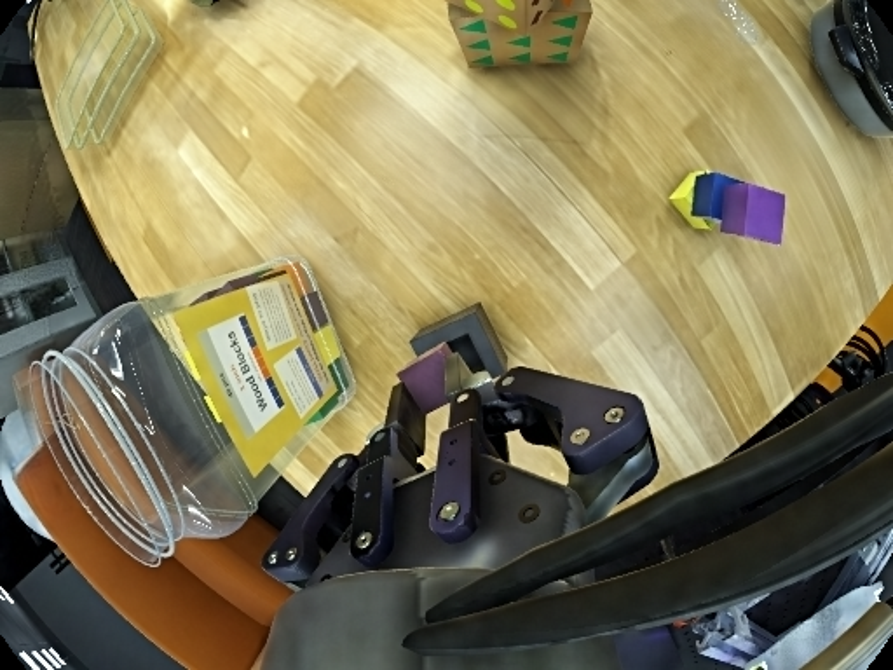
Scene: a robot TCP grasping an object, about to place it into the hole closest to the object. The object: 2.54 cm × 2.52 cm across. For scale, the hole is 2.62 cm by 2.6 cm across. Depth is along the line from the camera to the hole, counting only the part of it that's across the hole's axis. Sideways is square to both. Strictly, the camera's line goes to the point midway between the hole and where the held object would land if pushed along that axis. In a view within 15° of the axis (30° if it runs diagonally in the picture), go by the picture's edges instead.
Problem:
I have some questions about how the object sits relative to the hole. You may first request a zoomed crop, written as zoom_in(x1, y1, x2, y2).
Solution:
zoom_in(370, 270, 550, 450)
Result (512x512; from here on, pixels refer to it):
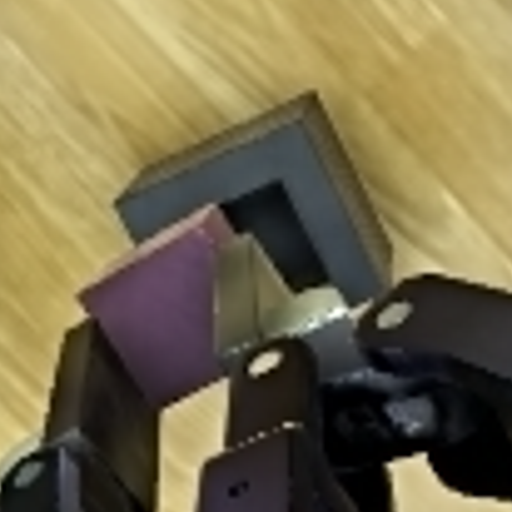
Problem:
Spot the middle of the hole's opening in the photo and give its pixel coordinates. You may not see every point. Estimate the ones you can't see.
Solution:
x=253, y=253
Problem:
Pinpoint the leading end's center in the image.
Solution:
x=192, y=288
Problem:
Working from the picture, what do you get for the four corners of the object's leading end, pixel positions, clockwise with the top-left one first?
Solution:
x=104, y=264, x=216, y=200, x=282, y=312, x=170, y=372
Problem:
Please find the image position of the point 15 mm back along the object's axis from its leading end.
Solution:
x=182, y=308
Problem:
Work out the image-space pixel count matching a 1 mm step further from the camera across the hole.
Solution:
4.2
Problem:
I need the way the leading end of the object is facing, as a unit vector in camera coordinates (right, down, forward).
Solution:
[0.10, -0.14, 0.99]
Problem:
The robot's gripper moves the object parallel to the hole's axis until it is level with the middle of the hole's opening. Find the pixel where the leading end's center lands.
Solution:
x=221, y=236
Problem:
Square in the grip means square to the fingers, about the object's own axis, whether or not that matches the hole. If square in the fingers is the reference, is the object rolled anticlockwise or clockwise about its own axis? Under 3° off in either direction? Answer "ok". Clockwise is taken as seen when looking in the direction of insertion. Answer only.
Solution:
ok
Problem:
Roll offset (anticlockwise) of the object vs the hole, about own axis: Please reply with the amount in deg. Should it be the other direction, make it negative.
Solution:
+4
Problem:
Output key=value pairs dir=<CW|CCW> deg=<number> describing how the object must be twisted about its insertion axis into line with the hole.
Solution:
dir=CW deg=4
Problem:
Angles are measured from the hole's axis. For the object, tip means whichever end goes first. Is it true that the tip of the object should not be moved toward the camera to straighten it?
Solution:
No
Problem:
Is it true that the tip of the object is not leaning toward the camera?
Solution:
Yes
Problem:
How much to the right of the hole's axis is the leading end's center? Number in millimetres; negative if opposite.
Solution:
-8
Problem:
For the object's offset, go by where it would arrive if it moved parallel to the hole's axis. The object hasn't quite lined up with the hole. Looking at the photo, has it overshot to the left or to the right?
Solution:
It has overshot to the left.
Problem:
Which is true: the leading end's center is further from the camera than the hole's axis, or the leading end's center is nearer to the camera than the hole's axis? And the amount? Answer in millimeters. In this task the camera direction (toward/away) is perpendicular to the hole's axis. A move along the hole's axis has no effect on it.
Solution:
1 mm nearer
